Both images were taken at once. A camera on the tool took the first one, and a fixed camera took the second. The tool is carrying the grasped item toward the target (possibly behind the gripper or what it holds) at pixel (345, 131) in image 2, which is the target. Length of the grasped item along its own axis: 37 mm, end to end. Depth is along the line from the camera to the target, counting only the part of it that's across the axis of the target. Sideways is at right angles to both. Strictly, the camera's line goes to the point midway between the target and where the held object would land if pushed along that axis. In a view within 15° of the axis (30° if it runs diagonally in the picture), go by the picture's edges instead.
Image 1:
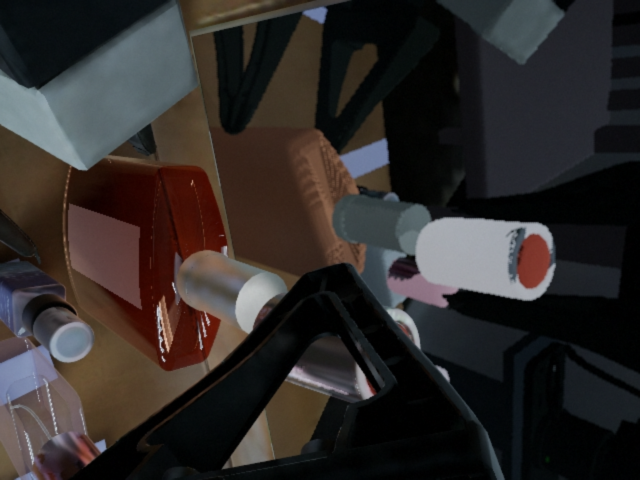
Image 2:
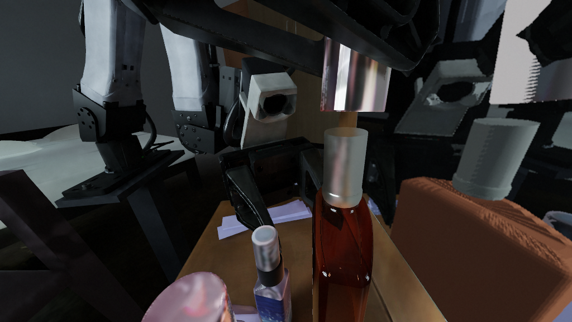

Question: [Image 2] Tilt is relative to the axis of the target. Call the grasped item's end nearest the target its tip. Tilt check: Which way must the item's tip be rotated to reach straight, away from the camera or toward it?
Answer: The tip must be rotated 8° away from the camera.

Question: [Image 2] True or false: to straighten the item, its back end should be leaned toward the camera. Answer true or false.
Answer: true

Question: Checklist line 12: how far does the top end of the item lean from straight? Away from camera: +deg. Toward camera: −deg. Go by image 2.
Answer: 8°

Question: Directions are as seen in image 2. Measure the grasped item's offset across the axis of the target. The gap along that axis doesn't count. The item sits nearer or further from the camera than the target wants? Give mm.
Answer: Nearer, 6.1 mm.

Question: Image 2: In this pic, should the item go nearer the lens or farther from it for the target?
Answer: Farther

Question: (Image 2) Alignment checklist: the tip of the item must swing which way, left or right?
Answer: right

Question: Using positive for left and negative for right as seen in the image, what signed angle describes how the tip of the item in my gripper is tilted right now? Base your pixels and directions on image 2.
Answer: 2°

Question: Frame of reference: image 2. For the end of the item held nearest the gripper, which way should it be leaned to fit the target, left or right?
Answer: left

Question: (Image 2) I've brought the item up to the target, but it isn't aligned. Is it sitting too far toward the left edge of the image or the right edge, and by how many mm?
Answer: The right edge, 1.5 mm

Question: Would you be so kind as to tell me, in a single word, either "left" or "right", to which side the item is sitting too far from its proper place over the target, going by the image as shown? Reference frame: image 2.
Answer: right

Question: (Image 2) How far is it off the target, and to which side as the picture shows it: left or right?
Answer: 1.5 mm to the right
